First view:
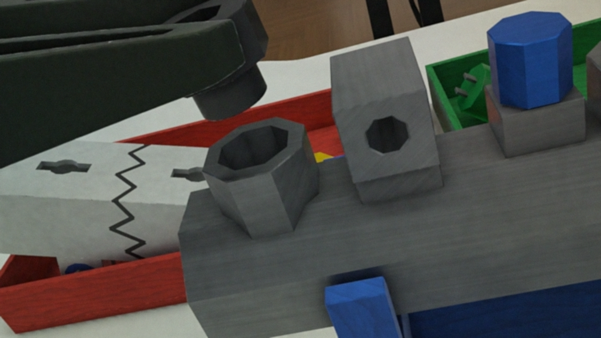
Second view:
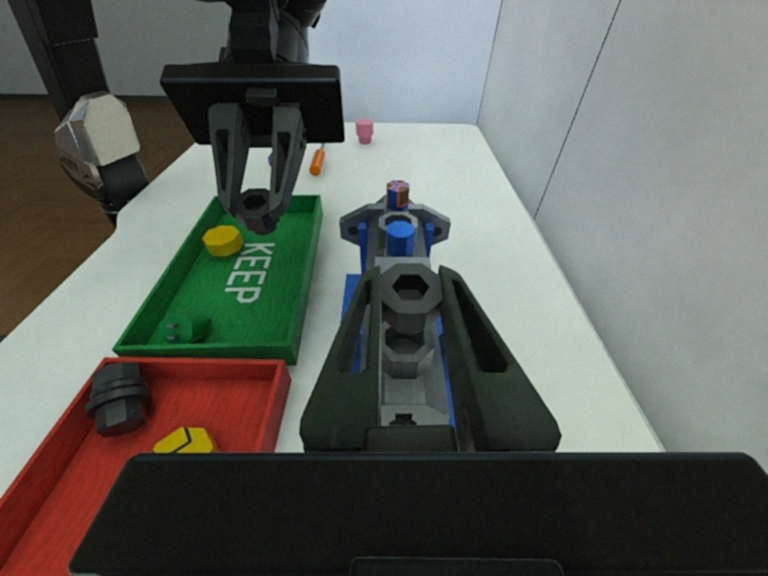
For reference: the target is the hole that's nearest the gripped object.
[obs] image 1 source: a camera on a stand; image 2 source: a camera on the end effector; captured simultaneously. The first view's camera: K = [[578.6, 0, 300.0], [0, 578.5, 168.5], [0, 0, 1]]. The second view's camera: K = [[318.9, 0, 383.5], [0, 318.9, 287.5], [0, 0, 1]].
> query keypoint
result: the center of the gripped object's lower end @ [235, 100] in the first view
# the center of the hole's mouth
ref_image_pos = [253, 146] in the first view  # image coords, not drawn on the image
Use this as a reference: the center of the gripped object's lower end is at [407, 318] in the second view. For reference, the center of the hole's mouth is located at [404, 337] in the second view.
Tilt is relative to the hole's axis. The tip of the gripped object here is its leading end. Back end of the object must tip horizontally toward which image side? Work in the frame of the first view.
Right
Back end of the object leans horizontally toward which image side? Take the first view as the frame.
Left
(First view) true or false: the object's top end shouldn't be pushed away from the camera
true
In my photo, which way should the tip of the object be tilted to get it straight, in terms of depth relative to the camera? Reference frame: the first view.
Away from the camera
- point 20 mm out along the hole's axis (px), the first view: [224, 76]
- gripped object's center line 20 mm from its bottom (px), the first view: [195, 24]
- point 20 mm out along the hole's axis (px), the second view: [407, 308]
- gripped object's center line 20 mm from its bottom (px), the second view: [410, 288]
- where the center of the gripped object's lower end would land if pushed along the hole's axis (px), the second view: [405, 337]
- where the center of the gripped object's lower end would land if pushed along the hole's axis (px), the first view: [253, 147]
